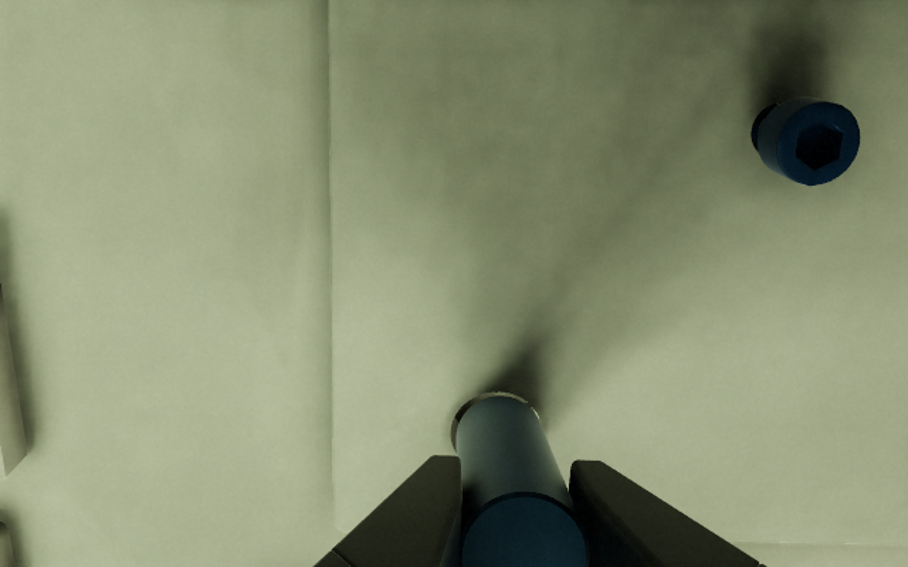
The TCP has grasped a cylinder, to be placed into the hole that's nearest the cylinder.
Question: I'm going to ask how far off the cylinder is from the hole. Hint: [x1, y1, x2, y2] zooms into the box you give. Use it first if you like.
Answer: [300, 267, 600, 567]
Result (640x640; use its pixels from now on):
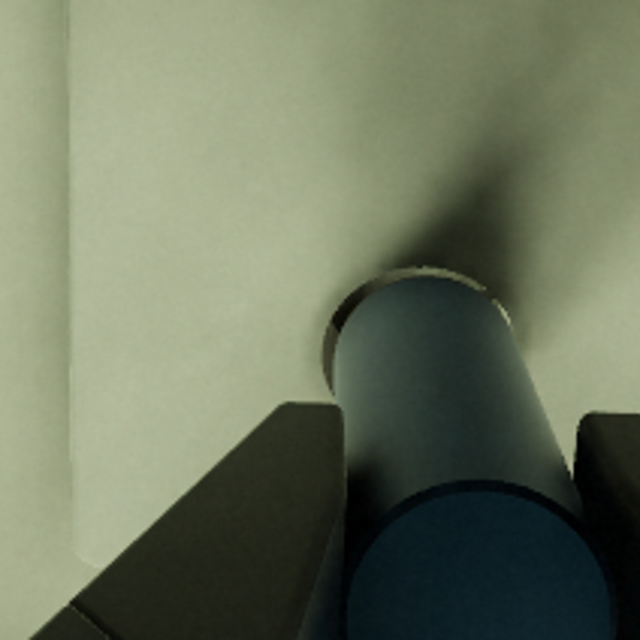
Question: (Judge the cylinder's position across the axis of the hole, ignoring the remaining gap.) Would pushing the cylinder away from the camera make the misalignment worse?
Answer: No
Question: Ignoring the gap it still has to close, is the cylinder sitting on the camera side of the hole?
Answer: Yes
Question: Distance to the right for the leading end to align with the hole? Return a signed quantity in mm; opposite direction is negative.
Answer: -0.5
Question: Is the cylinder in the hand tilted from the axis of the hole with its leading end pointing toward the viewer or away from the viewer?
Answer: Away
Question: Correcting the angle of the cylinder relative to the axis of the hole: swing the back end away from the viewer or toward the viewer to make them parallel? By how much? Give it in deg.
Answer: 14 deg away
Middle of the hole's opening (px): (418, 354)
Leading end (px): (425, 364)
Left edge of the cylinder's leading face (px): (334, 378)
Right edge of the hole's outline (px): (514, 340)
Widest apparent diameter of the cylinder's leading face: 185 px
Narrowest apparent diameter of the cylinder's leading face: 179 px
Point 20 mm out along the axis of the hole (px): (437, 485)
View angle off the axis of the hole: 31 deg
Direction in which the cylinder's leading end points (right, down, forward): [0.00, -0.09, 1.00]
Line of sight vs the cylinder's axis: 17 deg
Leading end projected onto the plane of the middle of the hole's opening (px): (421, 335)
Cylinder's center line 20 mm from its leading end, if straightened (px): (446, 503)
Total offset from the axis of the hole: 2.0 mm
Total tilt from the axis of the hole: 14 deg
